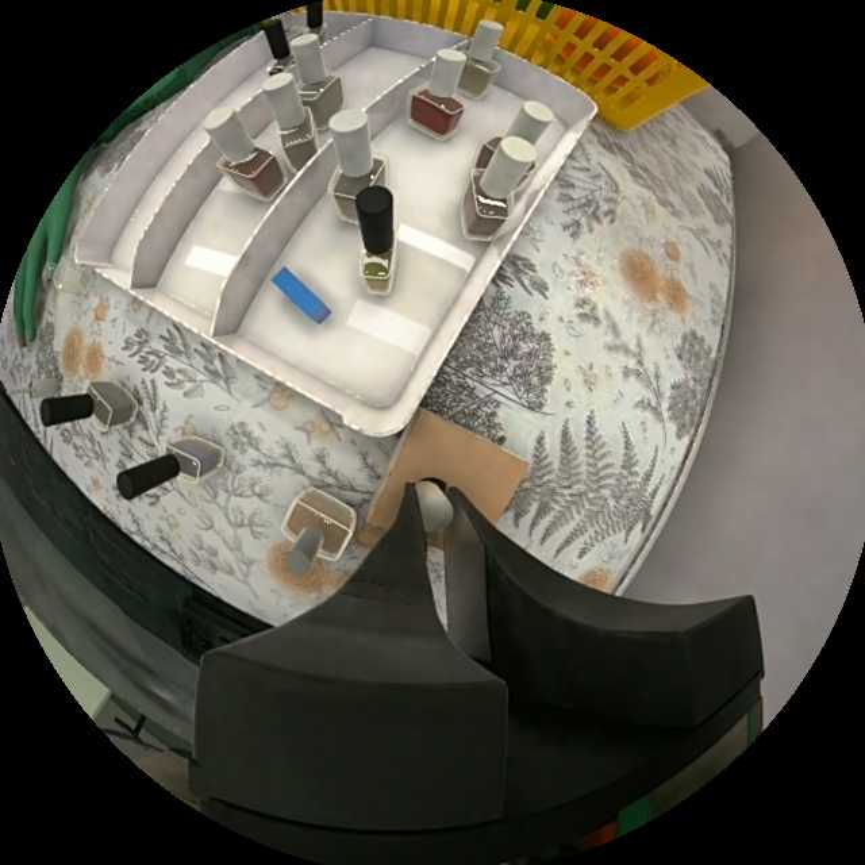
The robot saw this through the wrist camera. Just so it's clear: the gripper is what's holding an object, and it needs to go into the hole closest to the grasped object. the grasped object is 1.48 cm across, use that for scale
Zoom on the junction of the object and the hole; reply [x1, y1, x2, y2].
[350, 440, 490, 580]
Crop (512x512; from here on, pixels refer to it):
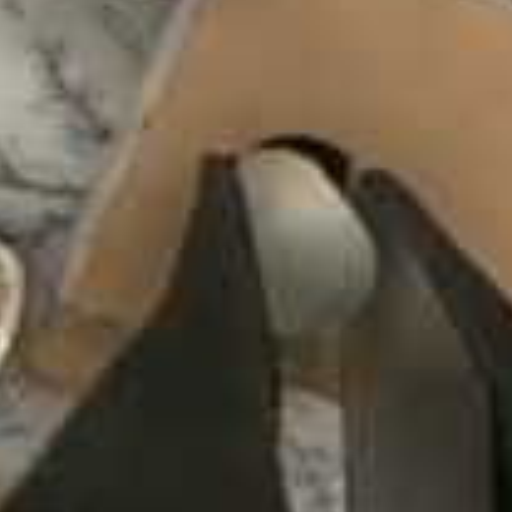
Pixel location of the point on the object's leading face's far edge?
(290, 261)
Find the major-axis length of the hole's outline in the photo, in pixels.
159
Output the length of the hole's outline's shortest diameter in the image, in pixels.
146
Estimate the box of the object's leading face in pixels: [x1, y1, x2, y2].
[215, 149, 332, 264]
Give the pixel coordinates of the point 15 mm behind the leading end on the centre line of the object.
(289, 237)
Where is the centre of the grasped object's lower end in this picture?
(274, 207)
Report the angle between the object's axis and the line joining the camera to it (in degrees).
15
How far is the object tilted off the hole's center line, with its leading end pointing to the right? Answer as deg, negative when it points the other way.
-3
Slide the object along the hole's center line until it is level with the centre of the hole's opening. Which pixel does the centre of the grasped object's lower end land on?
(273, 204)
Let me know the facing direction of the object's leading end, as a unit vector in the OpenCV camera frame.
[-0.13, -0.02, 0.99]
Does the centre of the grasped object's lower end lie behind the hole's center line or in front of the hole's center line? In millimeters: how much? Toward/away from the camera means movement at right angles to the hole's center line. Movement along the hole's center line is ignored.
2 mm in front
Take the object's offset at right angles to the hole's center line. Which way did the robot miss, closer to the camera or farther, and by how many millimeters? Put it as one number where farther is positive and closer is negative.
-2 mm
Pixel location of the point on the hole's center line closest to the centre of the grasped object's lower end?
(293, 214)
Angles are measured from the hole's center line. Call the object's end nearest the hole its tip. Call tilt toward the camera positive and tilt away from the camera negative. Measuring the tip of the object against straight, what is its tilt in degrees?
-8°
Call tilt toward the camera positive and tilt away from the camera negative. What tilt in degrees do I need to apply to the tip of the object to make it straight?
+8°
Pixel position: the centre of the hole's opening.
(292, 210)
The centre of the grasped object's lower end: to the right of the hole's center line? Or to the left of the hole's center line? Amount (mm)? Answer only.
2 mm left
